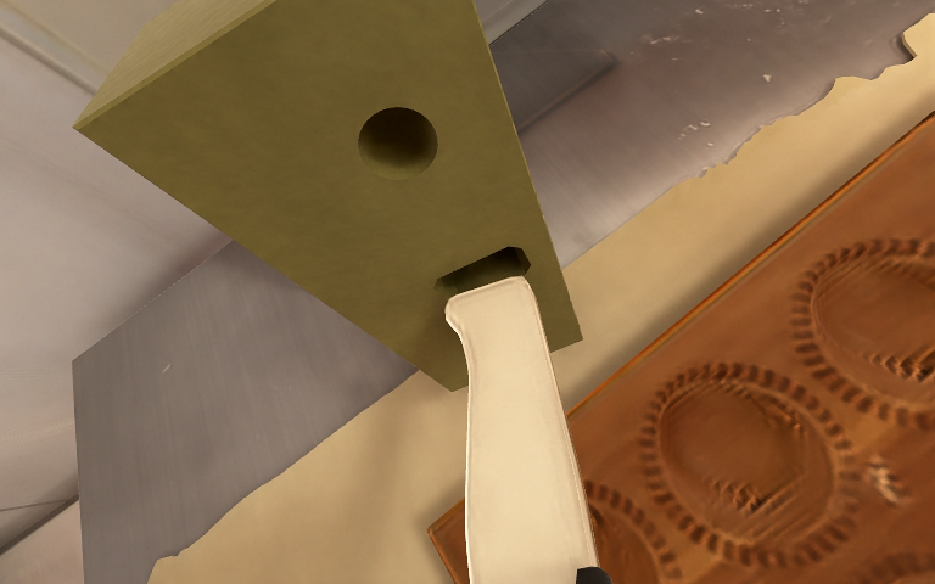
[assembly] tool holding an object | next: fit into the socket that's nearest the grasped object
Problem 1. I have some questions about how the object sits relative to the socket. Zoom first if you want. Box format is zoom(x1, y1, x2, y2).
zoom(290, 94, 780, 584)
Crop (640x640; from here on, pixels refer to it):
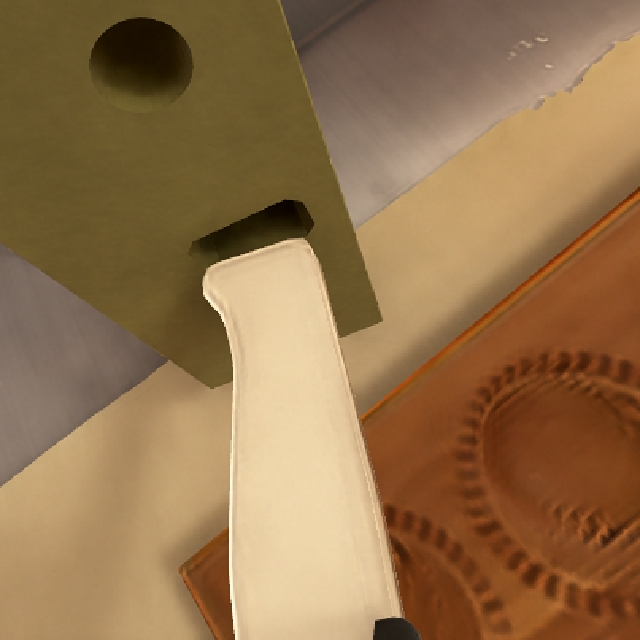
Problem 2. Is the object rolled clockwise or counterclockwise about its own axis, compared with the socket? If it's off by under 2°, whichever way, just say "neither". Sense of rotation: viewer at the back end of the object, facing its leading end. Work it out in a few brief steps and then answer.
Across its leading end, its midline runs from (212, 275) to (311, 244)
Matched to the socket, that would run from (213, 275) to (310, 244)
So it's rolled about 0°
So: neither
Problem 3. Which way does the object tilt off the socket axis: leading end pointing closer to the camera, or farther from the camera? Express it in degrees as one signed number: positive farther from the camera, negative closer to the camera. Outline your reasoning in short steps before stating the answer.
If it were straight, the object would be seen about 55° from end-on
It's seen about 48° from end-on
Its back end leans 55 - 48 = 7° closer to the camera, so its leading end points farther from the camera
So: 7
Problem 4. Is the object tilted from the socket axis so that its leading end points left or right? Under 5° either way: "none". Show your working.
Leading end at (260, 260)
50 mm back along its center line: (299, 569)
If it were straight, that would be at (365, 563)
The difference has a component of 61.7 px left
At about 8.05 px/mm, that's 61.7 / 8.05 = 7.7 mm
Its back end leans asin(7.7 / 50) = 9° that way, so its leading end points right
So: right
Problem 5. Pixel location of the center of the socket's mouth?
(251, 238)
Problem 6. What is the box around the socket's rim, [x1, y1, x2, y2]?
[187, 199, 315, 272]
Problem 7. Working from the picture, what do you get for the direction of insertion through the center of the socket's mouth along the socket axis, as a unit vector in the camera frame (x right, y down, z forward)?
[-0.23, -0.78, 0.59]
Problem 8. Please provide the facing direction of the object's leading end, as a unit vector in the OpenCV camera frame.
[-0.06, -0.74, 0.67]
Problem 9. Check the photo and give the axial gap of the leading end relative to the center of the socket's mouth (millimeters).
5.5 mm
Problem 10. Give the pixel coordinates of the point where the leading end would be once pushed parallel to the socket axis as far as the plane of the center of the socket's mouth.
(253, 237)
